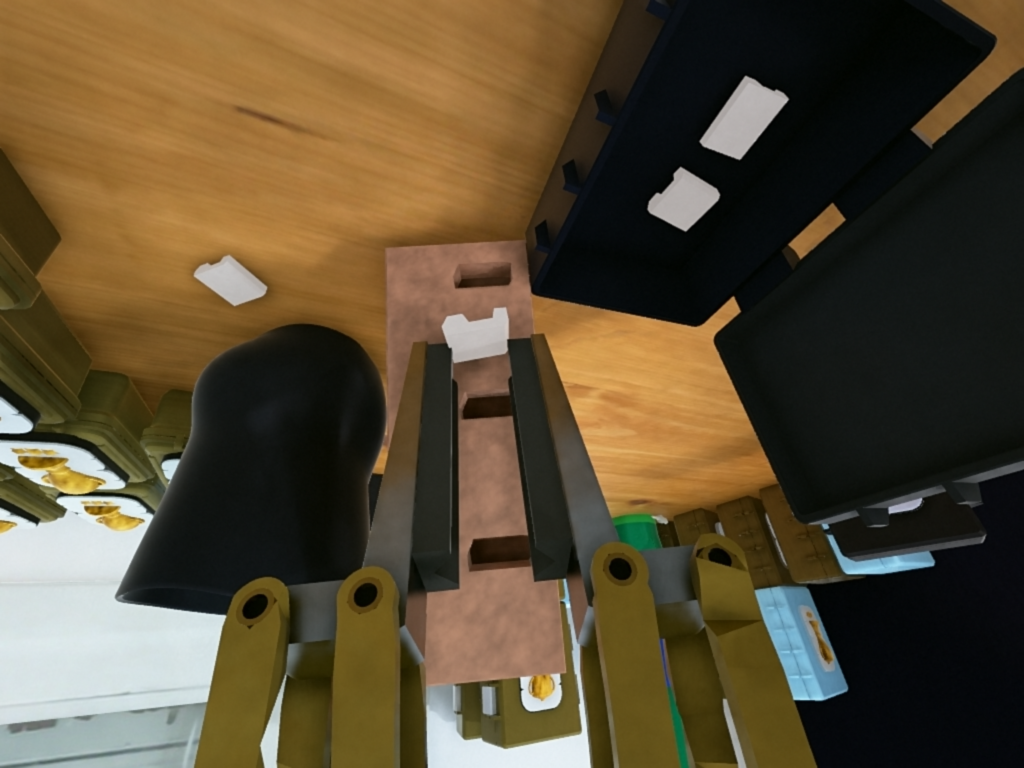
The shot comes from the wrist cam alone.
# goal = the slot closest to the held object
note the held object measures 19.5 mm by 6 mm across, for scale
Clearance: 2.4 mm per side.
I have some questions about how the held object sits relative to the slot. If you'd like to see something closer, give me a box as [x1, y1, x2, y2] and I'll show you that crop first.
[410, 290, 560, 440]
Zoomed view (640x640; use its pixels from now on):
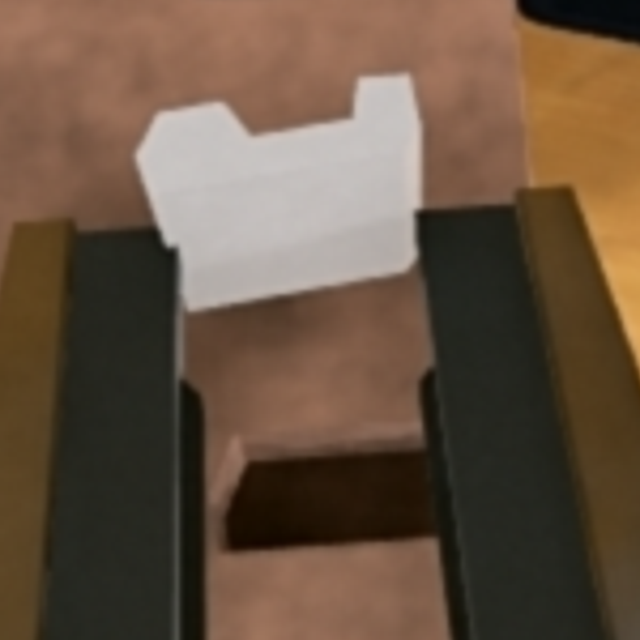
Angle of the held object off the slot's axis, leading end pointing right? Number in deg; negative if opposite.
1
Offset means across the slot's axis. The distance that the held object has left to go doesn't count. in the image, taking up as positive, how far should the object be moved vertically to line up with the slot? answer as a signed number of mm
-14.8 mm
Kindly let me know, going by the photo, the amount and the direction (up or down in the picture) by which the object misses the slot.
Up, 14.8 mm
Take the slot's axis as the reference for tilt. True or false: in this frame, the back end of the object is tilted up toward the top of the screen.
True
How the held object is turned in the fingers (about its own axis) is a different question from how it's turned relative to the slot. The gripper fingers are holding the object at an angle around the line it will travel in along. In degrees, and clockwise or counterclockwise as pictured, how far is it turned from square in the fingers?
6 degrees, counterclockwise
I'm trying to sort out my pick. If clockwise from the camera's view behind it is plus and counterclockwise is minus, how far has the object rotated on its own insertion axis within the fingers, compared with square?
-6°
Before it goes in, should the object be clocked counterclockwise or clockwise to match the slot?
clockwise
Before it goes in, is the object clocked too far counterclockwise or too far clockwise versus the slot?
counterclockwise
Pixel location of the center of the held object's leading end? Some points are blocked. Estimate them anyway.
[297, 256]
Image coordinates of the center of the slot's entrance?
[345, 484]
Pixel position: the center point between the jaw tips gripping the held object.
[306, 332]
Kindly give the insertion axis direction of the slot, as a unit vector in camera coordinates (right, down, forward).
[-0.02, 0.22, 0.97]
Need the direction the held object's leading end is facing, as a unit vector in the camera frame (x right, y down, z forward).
[-0.01, 0.31, 0.95]
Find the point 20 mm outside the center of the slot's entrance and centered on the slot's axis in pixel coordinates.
[339, 439]
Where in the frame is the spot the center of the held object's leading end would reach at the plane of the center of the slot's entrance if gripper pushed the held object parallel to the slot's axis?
[309, 324]
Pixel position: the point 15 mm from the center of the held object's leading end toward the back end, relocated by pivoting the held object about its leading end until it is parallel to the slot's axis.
[286, 193]
